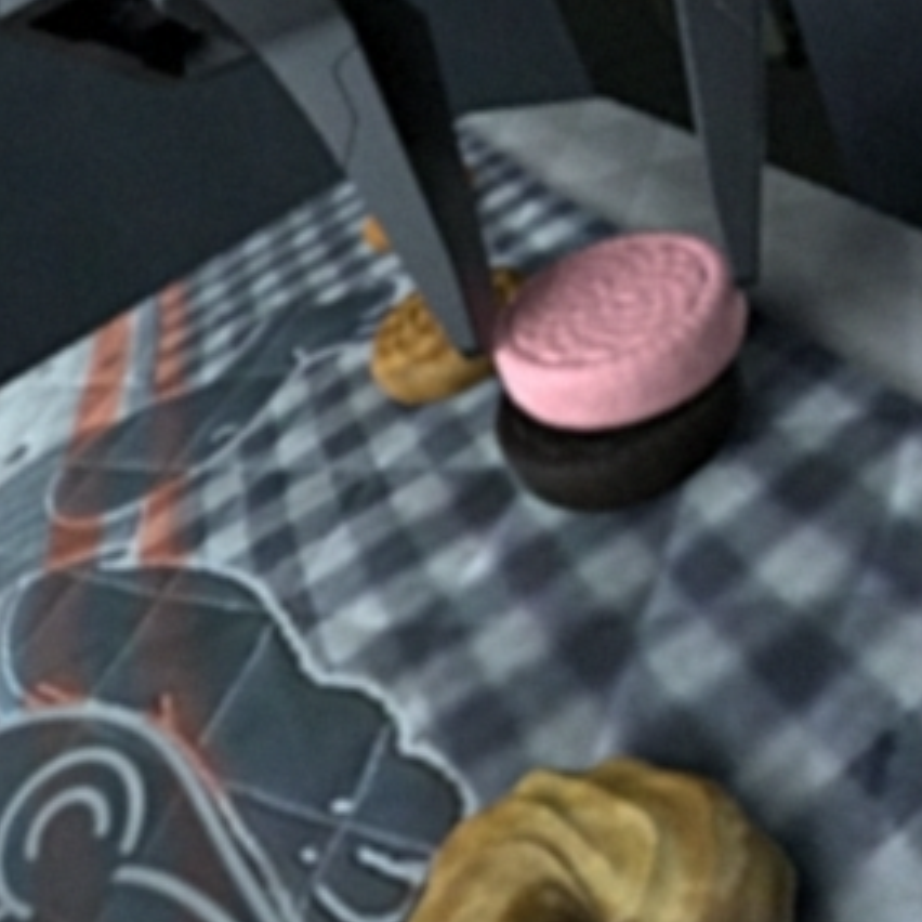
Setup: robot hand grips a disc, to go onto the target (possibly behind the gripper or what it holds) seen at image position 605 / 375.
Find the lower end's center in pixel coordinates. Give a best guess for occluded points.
[626, 346]
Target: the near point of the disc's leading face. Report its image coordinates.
[661, 413]
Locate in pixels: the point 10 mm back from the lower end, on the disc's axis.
[608, 295]
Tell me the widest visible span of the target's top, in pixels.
252
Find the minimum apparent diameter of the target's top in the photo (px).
145
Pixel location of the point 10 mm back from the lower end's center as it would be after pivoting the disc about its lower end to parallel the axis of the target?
[603, 297]
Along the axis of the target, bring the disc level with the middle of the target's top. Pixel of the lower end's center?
[631, 356]
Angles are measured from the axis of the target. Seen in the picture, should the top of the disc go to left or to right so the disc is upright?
left
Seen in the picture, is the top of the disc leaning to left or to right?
right
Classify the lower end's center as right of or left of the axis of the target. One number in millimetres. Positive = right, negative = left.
5.1
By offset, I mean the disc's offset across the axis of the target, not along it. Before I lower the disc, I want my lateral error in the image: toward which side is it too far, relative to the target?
The right.
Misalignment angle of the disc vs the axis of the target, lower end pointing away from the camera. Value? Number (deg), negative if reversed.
0
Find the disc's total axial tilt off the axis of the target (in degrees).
4
